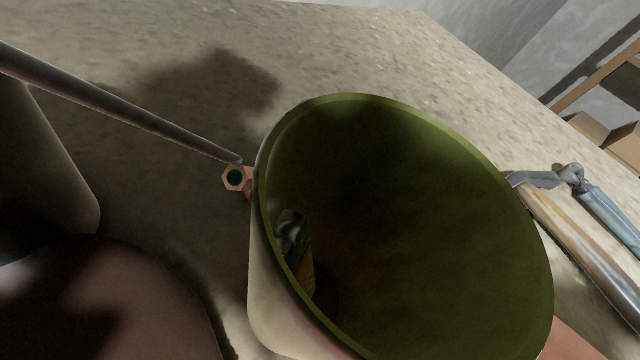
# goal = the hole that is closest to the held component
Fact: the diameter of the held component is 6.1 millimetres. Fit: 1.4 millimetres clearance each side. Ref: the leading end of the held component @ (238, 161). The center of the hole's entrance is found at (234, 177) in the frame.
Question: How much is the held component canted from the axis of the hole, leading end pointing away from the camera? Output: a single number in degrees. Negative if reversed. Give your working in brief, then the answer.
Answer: Leading end at (238, 161)
50 mm back along its center line: (159, 126)
If it were straight, that would be at (172, 148)
The difference has a component of 18.3 px further from the camera
At about 2.54 px/mm, that's 18.3 / 2.54 = 7.2 mm
Its tail end leans asin(7.2 / 50) = 8° that way, so its leading end points nearer to the camera
So: -8
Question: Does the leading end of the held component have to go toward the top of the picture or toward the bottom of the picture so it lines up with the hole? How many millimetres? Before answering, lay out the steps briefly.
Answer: Leading end at (238, 161), hole at (234, 177)
Gap along the axis ≈ 1.9 mm
Pushed straight in, it lands at (239, 161)
Its miss has a component of 16.2 px toward the top of the picture
Scale that way ≈ 1.81 px/mm
Offset = 16.2 / 1.81 = 9.0 mm
So: 9.0 mm down
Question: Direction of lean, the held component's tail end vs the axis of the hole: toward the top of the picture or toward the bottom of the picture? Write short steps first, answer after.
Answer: Leading end at (238, 161)
50 mm back along its center line: (159, 126)
If it were straight, that would be at (172, 148)
The difference has a component of 19.9 px toward the top of the picture
At about 2.82 px/mm, that's 19.9 / 2.82 = 7.1 mm
Its tail end leans asin(7.1 / 50) = 8° that way, so its leading end points toward the bottom of the picture
So: up
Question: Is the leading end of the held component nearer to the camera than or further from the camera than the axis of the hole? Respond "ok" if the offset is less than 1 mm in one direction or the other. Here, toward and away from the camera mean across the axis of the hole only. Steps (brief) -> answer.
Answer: Leading end at (238, 161), hole at (234, 177)
Gap along the axis ≈ 1.9 mm
Pushed straight in, it lands at (239, 161)
Its miss has a component of 3.2 px nearer to the camera
Scale that way ≈ 1.71 px/mm
Offset = 3.2 / 1.71 = 1.9 mm
So: nearer
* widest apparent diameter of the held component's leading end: 11 px
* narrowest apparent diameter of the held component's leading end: 10 px
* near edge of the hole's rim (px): (242, 178)
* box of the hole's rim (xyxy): [227, 169, 242, 185]
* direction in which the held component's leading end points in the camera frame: [0.26, 0.18, 0.95]
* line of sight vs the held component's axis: 36°
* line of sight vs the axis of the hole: 27°
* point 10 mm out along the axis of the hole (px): (225, 176)
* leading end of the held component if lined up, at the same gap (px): (232, 177)
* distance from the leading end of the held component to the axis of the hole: 9.2 mm
